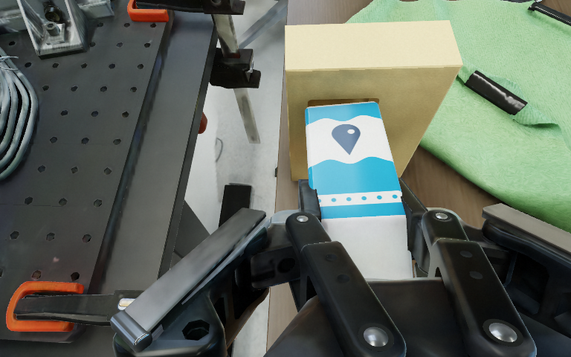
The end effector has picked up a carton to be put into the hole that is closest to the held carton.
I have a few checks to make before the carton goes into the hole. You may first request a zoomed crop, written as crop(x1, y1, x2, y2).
crop(220, 30, 530, 340)
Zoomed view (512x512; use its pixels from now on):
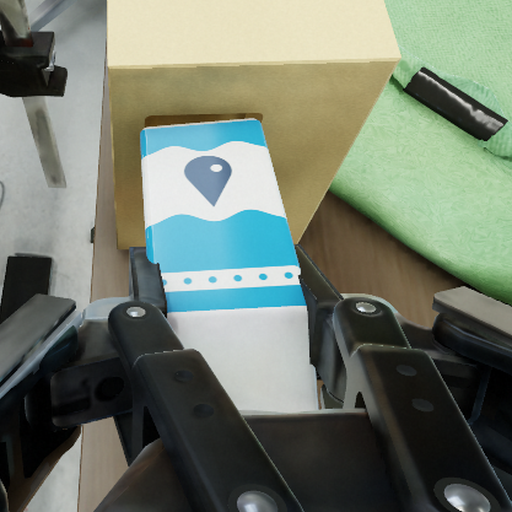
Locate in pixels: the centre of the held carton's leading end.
(199, 165)
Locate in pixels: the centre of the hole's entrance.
(198, 150)
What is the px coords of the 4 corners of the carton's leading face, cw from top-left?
(140, 125), (258, 114), (251, 200), (148, 208)
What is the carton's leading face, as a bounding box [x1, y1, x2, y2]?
[140, 114, 258, 208]
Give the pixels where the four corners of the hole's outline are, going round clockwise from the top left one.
(144, 115), (265, 112), (244, 179), (142, 181)
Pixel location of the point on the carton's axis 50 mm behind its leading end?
(215, 276)
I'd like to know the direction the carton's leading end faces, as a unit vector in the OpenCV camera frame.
[0.01, -0.75, 0.67]
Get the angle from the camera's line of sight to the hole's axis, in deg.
54.2°
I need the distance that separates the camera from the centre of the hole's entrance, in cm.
21.8 cm
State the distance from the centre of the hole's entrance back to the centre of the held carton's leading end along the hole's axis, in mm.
9.8 mm
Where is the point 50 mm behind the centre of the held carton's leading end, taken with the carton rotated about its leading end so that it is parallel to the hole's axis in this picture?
(210, 297)
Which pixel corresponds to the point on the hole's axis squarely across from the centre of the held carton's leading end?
(200, 172)
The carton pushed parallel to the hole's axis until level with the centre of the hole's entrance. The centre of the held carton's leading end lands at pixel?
(197, 142)
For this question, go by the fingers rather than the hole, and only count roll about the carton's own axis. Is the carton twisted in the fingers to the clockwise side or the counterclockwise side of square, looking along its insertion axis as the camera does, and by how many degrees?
the counterclockwise side, 6.2 degrees
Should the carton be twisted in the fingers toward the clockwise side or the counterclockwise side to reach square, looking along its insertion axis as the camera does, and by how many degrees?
the clockwise side, 6.2 degrees
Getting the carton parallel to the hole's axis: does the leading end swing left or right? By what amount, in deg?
Right, 2.1°
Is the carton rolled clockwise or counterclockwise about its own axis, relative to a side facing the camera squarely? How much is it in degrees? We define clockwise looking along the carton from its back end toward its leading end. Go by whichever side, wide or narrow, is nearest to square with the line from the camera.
Clockwise, 5.9°
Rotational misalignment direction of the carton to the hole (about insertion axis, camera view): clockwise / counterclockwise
counterclockwise
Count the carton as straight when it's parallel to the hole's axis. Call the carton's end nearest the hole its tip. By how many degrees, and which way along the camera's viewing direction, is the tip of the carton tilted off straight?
14.6° away from the camera
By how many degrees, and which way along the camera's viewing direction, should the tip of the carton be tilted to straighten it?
14.6° toward the camera
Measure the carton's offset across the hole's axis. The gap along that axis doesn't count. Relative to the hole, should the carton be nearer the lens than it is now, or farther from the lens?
Farther
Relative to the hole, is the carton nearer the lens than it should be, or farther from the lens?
Nearer
